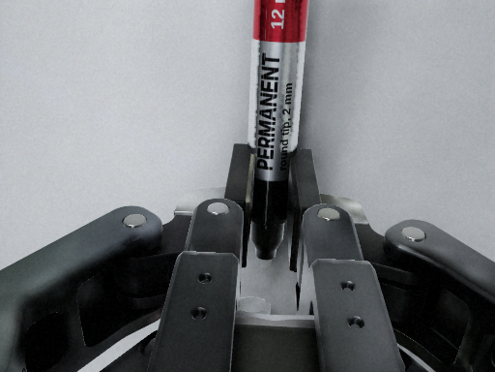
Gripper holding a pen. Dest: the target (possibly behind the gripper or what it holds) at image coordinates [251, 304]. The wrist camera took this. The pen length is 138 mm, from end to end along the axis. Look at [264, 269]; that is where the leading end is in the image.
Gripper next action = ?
Swing the pen's rear end 11 deg away from the camera, pivoting on its leading end. Move the pen 4 mm left. Then push it straight in.
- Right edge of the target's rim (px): [268, 305]
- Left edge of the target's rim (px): [234, 304]
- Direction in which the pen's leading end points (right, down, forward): [-0.04, 0.92, 0.40]

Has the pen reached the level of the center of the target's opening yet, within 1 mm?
No
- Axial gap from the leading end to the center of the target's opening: 13 mm
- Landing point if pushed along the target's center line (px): [263, 305]
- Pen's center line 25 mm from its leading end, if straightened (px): [266, 199]
